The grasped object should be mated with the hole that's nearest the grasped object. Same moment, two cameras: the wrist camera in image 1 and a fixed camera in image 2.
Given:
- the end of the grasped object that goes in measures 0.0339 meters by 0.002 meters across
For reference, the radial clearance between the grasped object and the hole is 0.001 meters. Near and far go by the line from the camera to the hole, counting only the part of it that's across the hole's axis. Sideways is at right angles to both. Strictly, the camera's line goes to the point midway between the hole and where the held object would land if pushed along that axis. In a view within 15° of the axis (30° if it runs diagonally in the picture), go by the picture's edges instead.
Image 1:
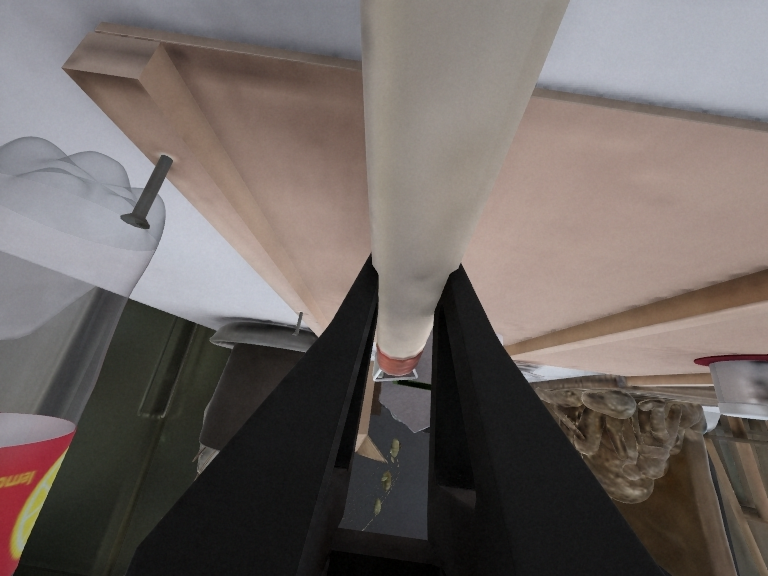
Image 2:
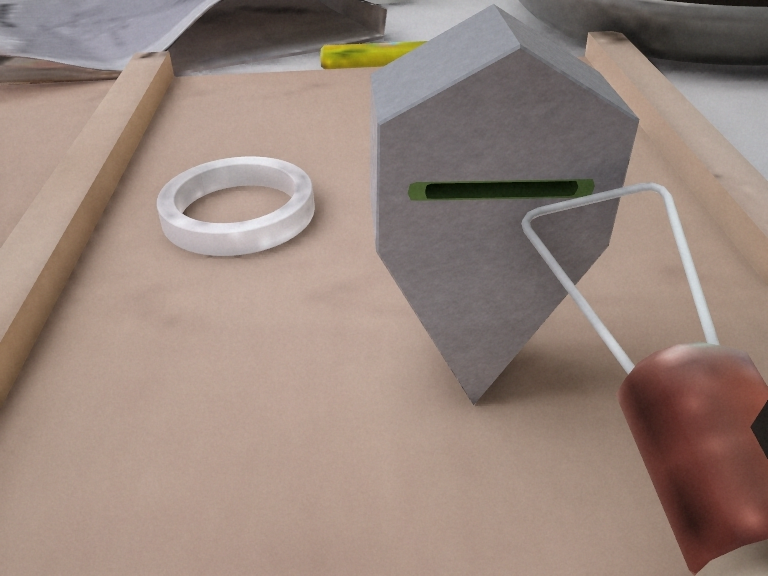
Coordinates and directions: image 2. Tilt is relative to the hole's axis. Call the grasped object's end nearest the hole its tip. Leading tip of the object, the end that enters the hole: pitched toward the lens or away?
Toward the lens
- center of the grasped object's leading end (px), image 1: (394, 379)
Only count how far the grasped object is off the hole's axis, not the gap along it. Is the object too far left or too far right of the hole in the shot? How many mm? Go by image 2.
Right, 16.9 mm
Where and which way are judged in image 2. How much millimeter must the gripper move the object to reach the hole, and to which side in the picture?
16.9 mm to the left
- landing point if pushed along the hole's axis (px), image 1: (394, 379)
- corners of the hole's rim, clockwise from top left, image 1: (397, 378), (443, 386), (443, 392), (396, 383)
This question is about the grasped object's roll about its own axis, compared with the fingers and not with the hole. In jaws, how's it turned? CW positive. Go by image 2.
-10°
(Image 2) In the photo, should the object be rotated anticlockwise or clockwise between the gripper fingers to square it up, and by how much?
It should be rotated 10° clockwise between the fingers.
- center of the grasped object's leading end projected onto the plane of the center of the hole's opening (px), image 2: (586, 191)
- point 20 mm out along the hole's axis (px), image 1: (424, 385)
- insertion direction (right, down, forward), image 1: [-0.04, 0.34, 0.94]
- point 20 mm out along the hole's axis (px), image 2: (520, 236)
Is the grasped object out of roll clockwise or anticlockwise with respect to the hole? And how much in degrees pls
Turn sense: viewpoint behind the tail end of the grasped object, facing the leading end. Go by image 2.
13° anticlockwise
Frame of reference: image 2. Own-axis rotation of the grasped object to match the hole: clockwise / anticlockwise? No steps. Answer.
clockwise
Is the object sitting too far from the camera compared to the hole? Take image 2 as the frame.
Yes
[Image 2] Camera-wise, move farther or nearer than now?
Nearer
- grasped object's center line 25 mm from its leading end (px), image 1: (396, 371)
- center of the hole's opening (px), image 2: (501, 189)
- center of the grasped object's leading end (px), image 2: (589, 196)
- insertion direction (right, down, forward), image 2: [-0.07, -0.60, 0.80]
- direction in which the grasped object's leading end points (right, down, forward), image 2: [-0.12, -0.72, 0.68]
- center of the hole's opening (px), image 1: (420, 385)
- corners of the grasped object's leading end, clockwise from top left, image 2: (526, 207), (652, 178), (651, 184), (526, 213)
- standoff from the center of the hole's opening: 2.2 mm
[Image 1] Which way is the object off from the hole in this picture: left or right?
left
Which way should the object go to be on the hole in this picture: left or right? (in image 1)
right
